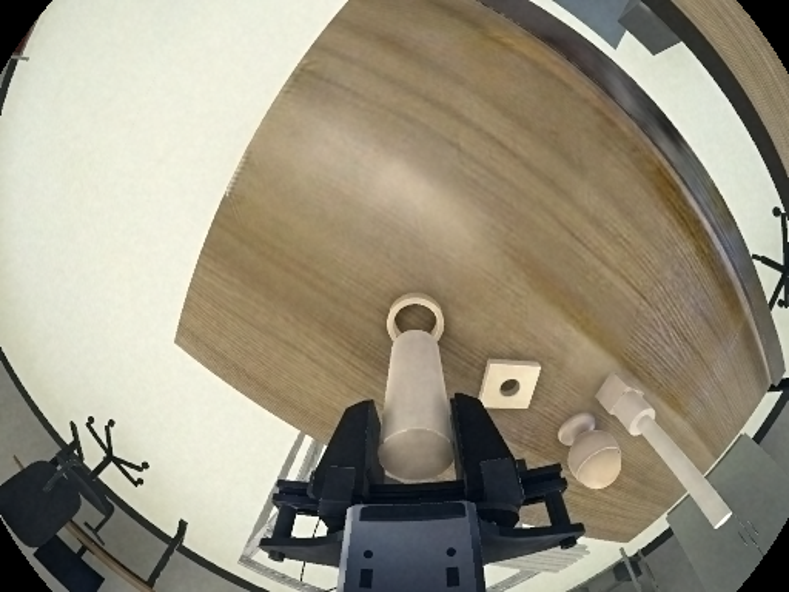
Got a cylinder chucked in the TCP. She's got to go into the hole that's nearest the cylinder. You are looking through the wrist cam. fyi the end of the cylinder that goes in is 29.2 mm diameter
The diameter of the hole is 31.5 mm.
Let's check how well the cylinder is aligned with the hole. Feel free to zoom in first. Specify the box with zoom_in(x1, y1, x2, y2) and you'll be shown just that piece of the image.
zoom_in(270, 260, 510, 500)
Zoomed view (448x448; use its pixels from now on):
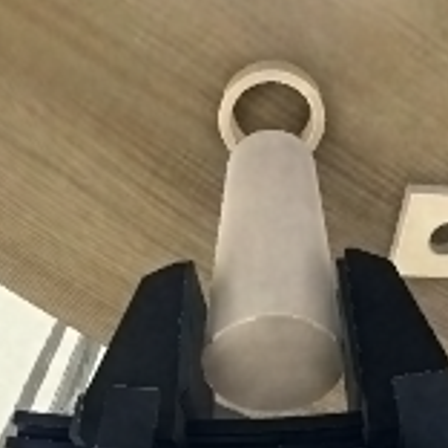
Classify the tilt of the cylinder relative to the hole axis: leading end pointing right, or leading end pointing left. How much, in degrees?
left, 1°
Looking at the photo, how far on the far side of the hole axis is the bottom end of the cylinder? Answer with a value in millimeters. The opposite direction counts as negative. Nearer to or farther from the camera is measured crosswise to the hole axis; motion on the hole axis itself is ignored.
4.0
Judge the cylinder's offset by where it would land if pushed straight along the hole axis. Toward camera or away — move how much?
4.0 mm toward the camera.
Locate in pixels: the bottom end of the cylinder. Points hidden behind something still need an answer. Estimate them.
(271, 169)
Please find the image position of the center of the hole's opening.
(271, 122)
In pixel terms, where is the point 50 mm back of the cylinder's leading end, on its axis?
(273, 256)
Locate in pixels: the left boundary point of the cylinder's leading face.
(227, 169)
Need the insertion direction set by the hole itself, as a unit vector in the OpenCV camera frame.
[0.07, -0.28, 0.96]
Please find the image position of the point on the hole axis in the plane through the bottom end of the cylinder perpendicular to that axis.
(271, 159)
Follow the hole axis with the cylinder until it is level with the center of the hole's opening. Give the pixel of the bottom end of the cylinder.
(271, 131)
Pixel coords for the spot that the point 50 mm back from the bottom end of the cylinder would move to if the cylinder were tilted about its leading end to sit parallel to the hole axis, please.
(269, 255)
